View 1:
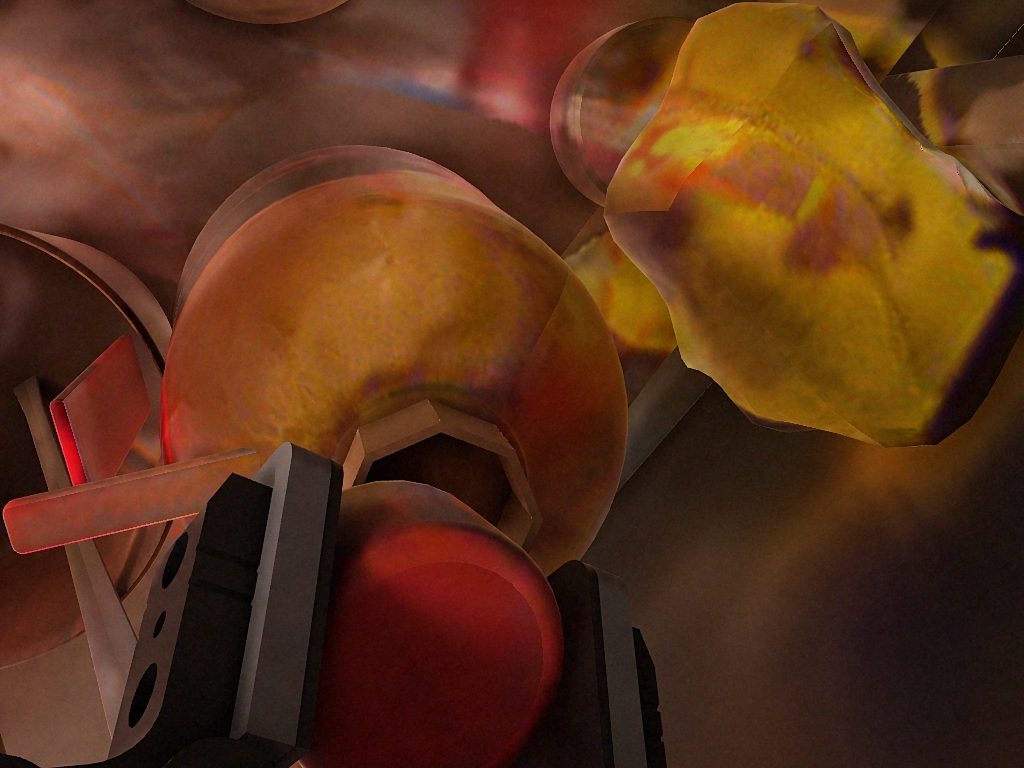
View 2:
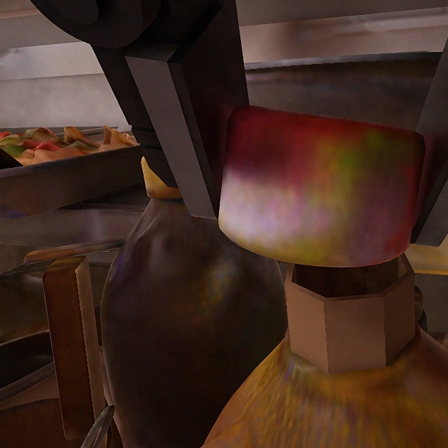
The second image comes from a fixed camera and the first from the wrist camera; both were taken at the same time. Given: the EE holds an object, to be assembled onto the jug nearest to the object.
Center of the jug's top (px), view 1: (440, 524)
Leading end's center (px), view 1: (379, 608)
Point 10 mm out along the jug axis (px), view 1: (450, 547)
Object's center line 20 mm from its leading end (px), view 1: (429, 670)
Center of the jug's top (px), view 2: (348, 264)
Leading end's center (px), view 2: (316, 232)
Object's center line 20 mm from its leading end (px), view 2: (331, 129)
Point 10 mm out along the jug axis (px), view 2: (346, 224)
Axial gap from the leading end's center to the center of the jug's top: 1.29 cm
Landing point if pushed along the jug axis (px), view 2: (321, 291)
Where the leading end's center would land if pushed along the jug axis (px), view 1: (372, 574)

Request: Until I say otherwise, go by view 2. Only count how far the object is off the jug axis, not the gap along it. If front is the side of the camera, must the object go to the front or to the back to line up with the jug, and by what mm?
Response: To the back, 10.3 mm.

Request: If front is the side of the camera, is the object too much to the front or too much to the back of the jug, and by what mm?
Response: Too much to the front, 10.3 mm.

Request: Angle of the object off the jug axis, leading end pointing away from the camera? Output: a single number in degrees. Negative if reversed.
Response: -4.5

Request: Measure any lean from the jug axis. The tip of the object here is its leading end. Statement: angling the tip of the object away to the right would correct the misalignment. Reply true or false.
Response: true

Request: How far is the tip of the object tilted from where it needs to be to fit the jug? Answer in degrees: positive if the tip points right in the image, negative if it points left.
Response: -11.9°

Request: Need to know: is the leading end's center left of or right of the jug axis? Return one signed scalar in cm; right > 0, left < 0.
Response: -0.63

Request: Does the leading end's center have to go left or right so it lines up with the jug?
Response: Right

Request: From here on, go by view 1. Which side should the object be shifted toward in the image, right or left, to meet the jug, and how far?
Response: Right, 11.4 mm

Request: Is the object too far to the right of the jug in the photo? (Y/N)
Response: N
